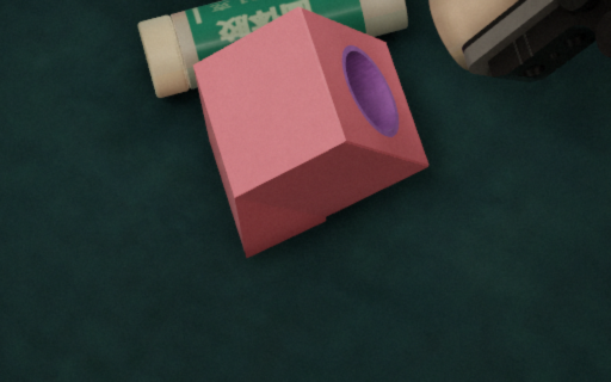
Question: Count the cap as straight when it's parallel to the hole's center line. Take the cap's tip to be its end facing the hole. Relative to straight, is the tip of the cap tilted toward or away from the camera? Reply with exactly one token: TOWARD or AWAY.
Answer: TOWARD
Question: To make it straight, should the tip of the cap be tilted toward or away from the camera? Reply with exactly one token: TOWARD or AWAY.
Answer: AWAY
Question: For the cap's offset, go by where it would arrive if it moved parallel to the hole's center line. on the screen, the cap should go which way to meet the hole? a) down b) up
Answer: a
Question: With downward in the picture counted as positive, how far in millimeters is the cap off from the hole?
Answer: -4.7 mm
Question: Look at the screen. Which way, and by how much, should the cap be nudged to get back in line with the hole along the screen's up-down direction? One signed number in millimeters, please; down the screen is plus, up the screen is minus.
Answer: +4.7 mm
